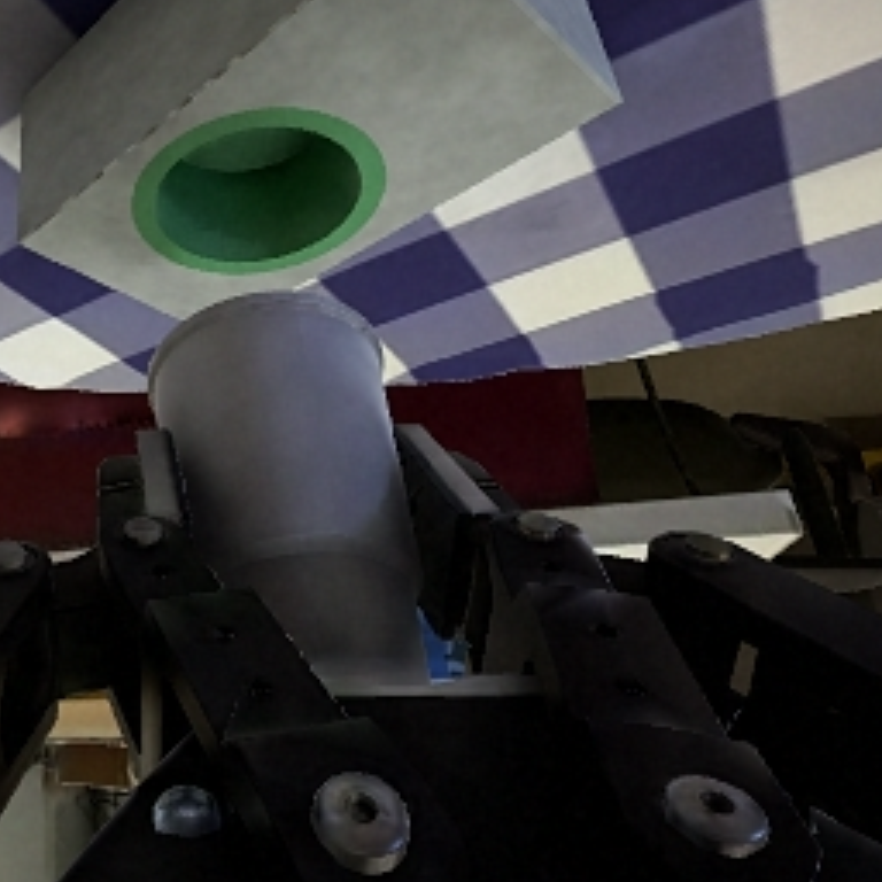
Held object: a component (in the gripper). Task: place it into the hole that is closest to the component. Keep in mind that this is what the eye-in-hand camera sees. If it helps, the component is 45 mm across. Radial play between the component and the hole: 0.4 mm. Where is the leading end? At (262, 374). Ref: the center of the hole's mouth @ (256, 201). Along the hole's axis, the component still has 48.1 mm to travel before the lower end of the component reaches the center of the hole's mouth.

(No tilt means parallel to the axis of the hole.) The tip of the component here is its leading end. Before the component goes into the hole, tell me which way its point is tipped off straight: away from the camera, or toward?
Away

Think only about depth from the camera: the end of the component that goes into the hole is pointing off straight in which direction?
Away from the camera

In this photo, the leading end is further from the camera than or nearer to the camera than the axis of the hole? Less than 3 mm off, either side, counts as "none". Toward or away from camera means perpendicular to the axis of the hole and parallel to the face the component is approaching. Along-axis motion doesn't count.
Nearer

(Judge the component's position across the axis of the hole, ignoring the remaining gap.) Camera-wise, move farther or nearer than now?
Farther
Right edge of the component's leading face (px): (382, 357)
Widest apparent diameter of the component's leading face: 237 px
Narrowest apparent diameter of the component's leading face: 151 px
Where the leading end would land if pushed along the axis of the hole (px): (242, 182)
